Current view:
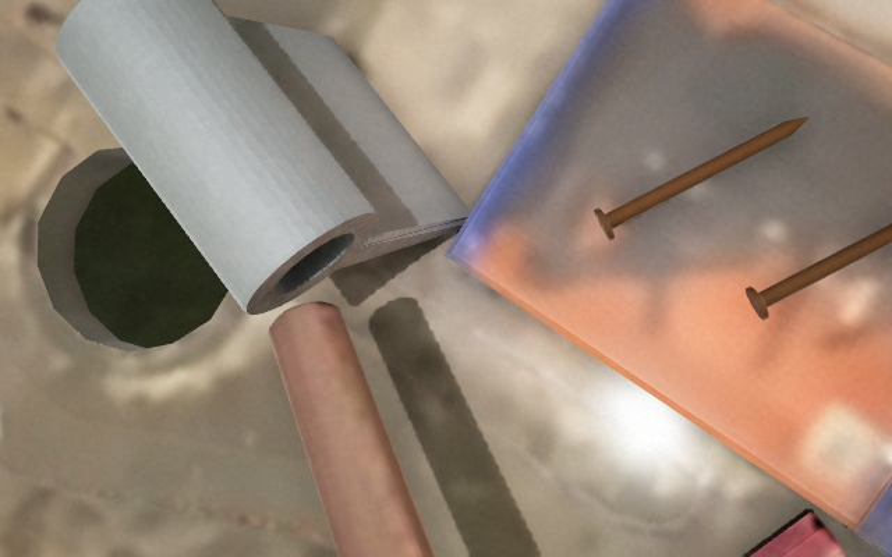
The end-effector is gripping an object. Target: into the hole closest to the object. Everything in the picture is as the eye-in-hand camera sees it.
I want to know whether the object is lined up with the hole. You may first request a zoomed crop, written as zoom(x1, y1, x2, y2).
zoom(150, 187, 520, 557)
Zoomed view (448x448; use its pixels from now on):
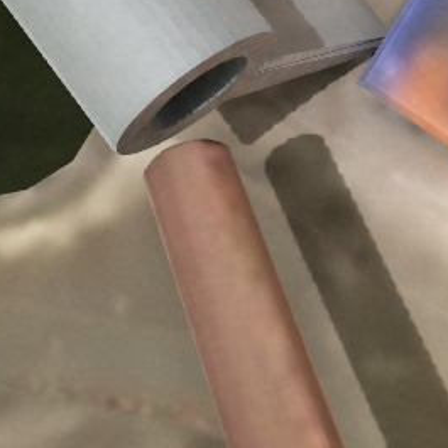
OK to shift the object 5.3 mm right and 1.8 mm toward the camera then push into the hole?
Not yet. Swing the object's tail end 16 degrees right and 14 degrees away from the camera, pivoting on its leading end. Then make that move, and push it straight in.
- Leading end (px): (184, 156)
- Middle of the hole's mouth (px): (198, 94)
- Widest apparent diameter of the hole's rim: 120 px
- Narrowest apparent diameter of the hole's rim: 28 px
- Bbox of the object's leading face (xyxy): [140, 133, 227, 178]
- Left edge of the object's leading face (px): (142, 174)
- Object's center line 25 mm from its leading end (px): (259, 371)
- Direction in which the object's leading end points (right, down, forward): [-0.36, -0.85, 0.40]
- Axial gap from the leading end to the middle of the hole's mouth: 4.2 mm
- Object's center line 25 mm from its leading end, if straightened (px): (324, 343)
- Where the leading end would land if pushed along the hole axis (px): (161, 126)
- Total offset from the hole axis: 5.6 mm
